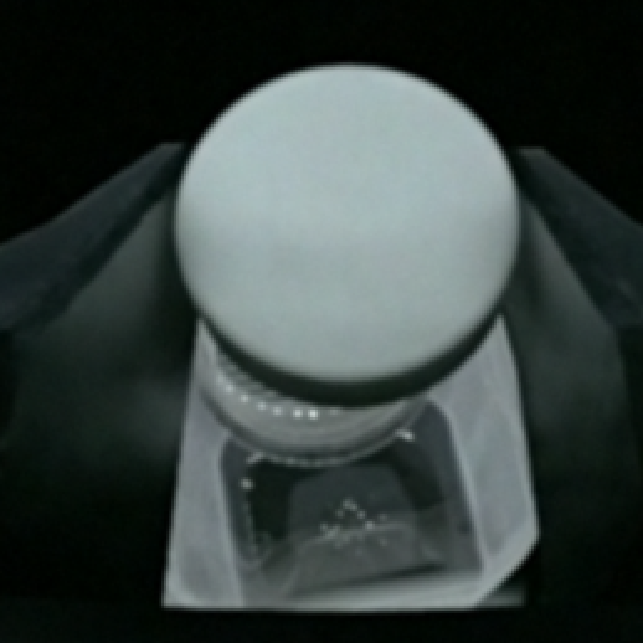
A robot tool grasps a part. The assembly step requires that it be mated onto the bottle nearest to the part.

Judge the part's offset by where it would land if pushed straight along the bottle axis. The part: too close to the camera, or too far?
Too close
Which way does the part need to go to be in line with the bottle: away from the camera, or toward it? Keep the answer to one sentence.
It needs to go away from the camera.
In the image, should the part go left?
Yes
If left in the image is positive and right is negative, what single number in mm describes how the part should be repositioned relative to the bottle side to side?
+6.7 mm
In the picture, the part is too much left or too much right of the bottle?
Too much right
